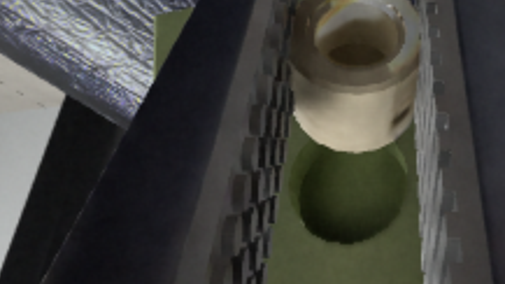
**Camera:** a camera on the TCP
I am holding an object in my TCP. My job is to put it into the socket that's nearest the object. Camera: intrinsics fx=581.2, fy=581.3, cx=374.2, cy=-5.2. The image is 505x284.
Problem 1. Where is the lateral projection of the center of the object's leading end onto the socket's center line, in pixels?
(321, 117)
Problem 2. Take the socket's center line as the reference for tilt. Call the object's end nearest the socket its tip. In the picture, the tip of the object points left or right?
left
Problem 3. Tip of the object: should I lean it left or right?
Right.
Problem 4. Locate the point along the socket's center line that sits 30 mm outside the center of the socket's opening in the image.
(321, 116)
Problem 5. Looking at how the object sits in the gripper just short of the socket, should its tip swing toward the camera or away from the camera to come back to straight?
Its tip should swing 4° away from the camera.
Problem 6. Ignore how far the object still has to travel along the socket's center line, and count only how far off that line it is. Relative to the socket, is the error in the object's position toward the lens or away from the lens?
Away from the lens
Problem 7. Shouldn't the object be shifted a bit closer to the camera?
Yes
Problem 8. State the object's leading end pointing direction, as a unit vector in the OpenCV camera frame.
[-0.03, 0.68, 0.74]
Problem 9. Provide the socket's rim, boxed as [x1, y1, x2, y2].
[288, 123, 407, 243]
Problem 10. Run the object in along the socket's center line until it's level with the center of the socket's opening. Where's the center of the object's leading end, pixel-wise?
(373, 164)
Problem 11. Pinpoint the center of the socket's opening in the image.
(348, 179)
